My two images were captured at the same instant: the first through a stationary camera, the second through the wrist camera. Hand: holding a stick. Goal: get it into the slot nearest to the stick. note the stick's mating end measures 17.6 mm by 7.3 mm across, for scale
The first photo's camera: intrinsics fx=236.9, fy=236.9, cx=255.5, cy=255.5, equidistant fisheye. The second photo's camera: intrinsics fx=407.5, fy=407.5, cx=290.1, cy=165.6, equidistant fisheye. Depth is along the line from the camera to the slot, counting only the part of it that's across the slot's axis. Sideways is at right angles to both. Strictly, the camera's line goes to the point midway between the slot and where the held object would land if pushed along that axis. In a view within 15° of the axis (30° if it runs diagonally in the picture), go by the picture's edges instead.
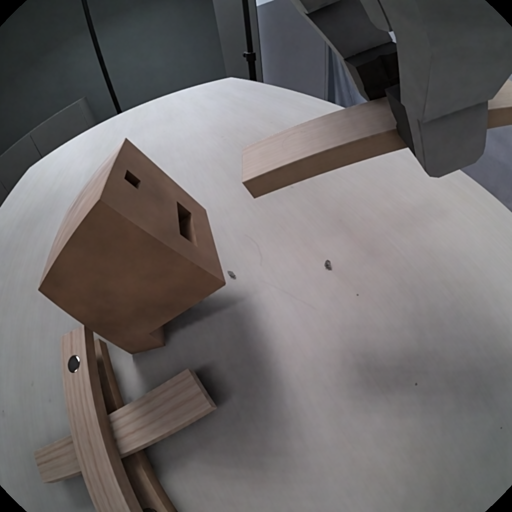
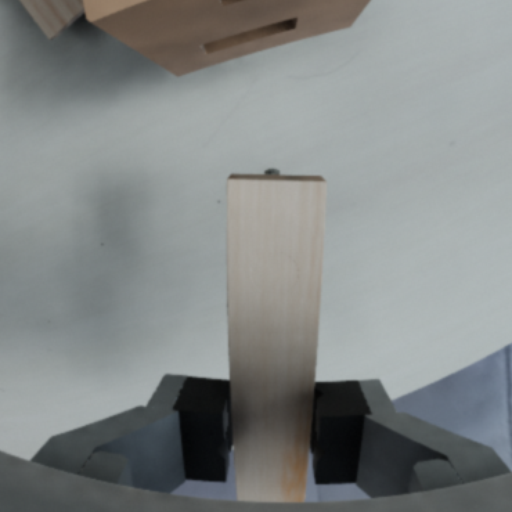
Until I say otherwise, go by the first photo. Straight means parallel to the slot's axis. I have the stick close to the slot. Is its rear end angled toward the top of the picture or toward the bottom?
Bottom
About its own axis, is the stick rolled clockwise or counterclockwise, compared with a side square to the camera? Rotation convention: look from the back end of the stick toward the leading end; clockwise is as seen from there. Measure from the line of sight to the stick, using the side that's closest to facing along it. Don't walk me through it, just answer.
counterclockwise
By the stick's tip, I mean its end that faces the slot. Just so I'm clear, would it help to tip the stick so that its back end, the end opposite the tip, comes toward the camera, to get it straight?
No
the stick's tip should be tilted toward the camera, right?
yes
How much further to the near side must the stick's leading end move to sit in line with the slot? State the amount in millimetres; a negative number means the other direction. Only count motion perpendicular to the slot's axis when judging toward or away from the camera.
-3.8
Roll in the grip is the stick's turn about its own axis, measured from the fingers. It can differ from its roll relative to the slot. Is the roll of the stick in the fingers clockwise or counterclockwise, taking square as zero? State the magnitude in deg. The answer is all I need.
1 degree clockwise
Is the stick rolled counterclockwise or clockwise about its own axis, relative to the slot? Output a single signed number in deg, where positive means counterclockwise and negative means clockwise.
0
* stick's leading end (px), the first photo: (247, 172)
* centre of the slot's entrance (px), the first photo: (186, 222)
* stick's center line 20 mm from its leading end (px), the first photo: (310, 147)
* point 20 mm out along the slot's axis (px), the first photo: (232, 187)
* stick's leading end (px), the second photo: (276, 177)
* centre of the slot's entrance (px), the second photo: (249, 36)
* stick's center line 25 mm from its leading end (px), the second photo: (273, 303)
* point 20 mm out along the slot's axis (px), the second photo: (279, 136)
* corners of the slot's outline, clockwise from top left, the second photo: (199, 45), (298, 17), (295, 28), (206, 54)
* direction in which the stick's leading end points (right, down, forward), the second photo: [0.04, -0.99, -0.11]
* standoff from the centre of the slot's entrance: 27.0 mm
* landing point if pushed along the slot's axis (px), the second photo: (235, 36)
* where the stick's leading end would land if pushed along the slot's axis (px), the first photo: (180, 222)
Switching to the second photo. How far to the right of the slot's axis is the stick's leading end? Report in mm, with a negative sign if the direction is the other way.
-2.6
